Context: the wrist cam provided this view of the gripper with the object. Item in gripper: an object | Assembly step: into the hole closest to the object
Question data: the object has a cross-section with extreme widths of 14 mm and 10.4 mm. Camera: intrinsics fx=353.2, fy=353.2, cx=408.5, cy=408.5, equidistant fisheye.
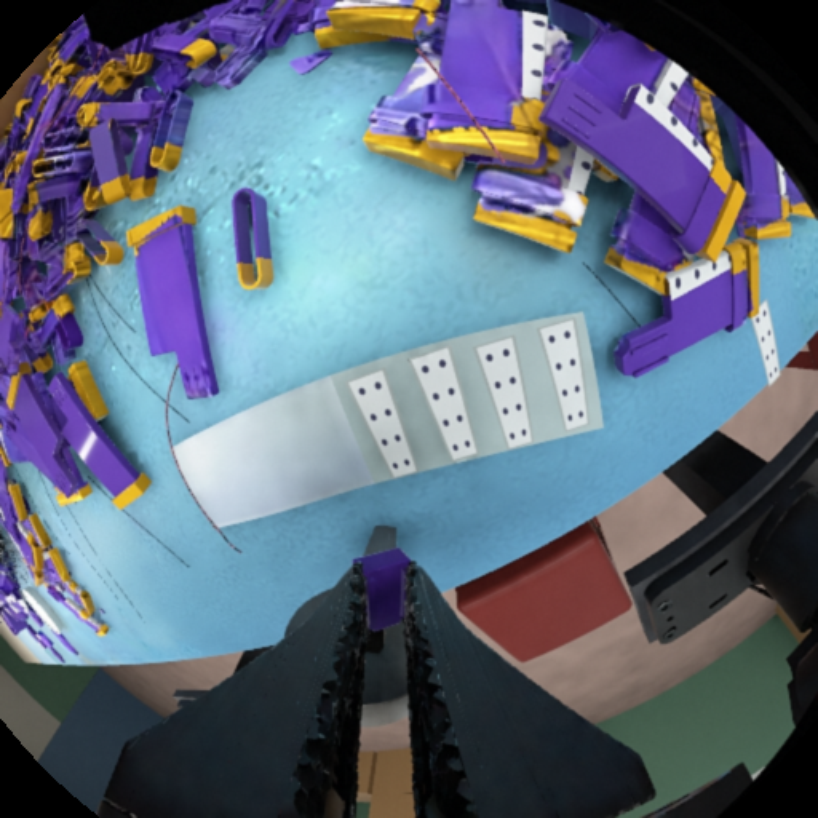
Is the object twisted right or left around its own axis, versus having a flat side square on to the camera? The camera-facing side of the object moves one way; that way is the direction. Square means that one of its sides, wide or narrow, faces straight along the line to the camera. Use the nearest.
right
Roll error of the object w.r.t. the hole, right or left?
right
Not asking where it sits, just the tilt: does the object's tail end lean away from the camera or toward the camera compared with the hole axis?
away
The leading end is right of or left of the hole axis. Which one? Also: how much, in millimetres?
right, 6 mm
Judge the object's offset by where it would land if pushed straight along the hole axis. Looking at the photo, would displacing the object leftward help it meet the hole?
Yes
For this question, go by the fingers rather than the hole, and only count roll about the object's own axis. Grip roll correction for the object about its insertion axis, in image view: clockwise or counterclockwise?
clockwise
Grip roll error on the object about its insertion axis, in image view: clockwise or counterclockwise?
counterclockwise
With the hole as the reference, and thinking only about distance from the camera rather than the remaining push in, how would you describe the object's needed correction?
Further from the camera
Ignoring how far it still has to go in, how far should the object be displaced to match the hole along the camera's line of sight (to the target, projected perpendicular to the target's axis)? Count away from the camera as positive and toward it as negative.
+3 mm
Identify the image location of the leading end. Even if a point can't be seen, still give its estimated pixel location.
[381, 621]
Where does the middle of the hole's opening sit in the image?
[361, 637]
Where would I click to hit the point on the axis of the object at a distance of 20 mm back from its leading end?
[381, 570]
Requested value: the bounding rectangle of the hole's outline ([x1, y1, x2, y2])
[335, 621, 386, 654]
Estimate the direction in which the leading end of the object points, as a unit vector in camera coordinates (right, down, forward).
[-0.04, 0.97, 0.23]
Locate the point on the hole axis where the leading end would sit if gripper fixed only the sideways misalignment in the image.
[359, 614]
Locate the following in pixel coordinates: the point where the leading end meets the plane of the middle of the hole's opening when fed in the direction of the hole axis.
[382, 643]
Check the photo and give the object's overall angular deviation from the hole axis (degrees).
5°
